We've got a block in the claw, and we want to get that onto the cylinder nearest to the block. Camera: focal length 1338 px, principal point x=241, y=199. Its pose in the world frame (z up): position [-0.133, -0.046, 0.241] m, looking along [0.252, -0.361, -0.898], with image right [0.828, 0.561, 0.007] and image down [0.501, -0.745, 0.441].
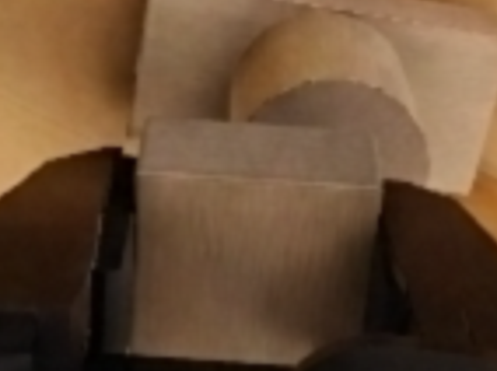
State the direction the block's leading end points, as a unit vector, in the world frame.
[-0.03, 0.09, -1.00]

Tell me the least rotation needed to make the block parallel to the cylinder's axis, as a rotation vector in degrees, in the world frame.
[-5, -2, 0]

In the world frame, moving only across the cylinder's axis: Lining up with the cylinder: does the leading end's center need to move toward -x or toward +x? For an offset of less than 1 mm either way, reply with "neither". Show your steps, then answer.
Move to the right ≈ 11.6 mm, along [0.77, 0.64, 0.00]
Move away from the viewer ≈ 2.2 mm, along [0.64, -0.77, 0.00]
x: 11.6 × 0.77 + 2.2 × 0.64 = 10.3 mm
Answer: +x

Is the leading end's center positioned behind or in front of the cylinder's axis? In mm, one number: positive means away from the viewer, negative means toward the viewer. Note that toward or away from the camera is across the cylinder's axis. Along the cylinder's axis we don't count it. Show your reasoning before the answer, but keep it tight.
Leading end at x=252, y=222, cylinder at x=330, y=171
Gap along the axis ≈ 18.1 mm
Pushed straight on, it lands at x=250, y=165
Its miss has a component of 13.7 px toward the viewer
Scale that way ≈ 6.2 px/mm
Offset = 13.7 / 6.2 = 2.2 mm
Answer: -2.2

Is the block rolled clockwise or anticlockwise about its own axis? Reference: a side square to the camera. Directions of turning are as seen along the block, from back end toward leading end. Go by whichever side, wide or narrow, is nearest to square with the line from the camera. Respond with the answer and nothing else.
clockwise

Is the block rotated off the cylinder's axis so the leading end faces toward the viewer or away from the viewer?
toward

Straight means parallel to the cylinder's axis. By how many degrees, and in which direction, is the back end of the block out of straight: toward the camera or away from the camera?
5°, away from the camera

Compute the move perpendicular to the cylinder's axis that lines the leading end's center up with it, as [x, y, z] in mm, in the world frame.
[10.3, 5.7, 0.0]

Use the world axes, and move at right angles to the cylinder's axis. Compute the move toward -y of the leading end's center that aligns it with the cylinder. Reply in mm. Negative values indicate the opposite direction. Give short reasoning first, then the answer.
Move to the right ≈ 11.6 mm, along [0.77, 0.64, 0.00]
Move away from the viewer ≈ 2.2 mm, along [0.64, -0.77, 0.00]
y: 11.6 × 0.64 + 2.2 × -0.77 = 5.7 mm
Answer: -5.7

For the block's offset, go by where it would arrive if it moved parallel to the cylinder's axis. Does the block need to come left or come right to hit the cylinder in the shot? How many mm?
Right, 11.6 mm

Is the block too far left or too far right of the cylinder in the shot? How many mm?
Left, 11.6 mm

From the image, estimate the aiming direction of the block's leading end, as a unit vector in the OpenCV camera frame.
[0.02, -0.52, 0.85]

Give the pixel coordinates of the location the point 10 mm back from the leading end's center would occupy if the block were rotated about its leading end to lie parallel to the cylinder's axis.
x=253, y=258
